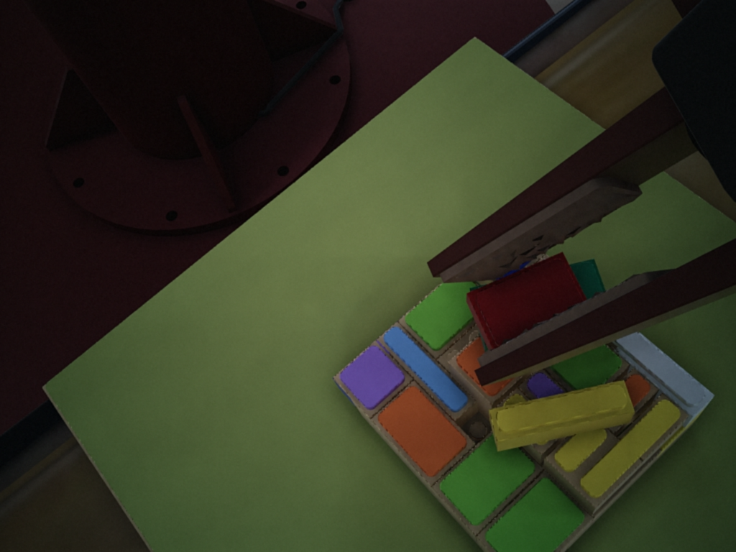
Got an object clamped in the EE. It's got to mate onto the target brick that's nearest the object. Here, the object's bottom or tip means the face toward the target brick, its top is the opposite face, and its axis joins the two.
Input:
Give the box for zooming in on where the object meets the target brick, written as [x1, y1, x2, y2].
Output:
[430, 220, 710, 500]
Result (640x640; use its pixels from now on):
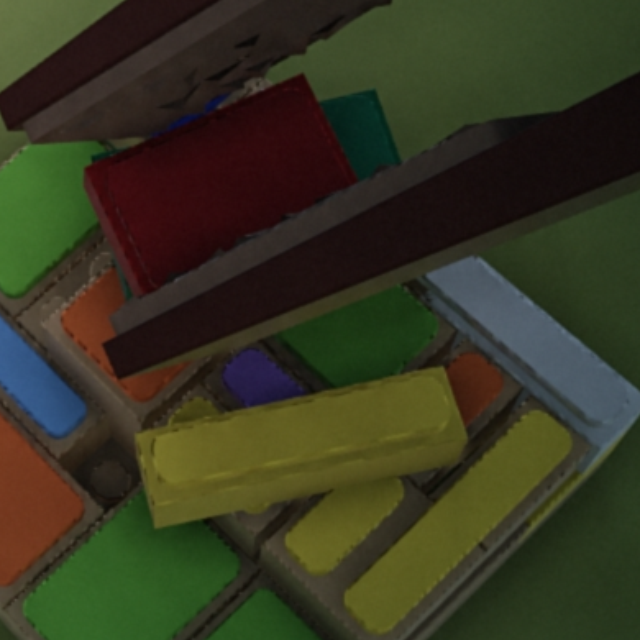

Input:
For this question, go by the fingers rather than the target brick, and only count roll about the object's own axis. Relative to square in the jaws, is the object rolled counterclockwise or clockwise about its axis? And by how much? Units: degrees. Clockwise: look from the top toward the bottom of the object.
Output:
counterclockwise, 0.9°

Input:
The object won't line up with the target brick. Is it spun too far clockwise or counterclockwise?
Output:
It's spun 10.6° too far counterclockwise.

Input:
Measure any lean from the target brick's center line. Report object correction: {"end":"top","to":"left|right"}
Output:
{"end":"top","to":"left"}

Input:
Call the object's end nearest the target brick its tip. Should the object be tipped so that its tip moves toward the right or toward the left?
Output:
Its tip should move toward the right.

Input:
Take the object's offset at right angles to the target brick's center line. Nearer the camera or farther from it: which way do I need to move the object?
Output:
Farther from it.

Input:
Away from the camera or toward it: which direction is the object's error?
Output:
Toward the camera.

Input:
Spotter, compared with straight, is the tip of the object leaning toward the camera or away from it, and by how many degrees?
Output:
Away from the camera, 12.1°

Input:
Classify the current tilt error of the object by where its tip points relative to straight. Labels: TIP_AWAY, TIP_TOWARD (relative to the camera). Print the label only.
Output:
TIP_AWAY

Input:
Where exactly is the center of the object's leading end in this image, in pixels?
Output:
(219, 208)

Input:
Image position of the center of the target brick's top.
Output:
(252, 177)

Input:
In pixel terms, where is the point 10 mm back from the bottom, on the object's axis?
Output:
(228, 189)

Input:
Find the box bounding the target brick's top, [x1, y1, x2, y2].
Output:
[100, 89, 411, 267]

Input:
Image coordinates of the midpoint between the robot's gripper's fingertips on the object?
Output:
(128, 221)

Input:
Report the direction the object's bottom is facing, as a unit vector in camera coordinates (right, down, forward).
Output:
[0.11, 0.23, 0.97]

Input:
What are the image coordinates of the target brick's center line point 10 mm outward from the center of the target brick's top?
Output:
(255, 137)

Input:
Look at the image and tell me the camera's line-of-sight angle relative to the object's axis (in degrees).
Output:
11.9°

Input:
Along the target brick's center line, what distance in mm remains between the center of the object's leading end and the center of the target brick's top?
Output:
5 mm

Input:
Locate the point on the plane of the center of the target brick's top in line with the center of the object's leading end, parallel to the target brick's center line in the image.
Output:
(219, 225)

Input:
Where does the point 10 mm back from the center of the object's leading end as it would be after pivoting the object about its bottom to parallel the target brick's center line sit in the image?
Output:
(221, 168)

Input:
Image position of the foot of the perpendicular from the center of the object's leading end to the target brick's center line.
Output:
(253, 160)
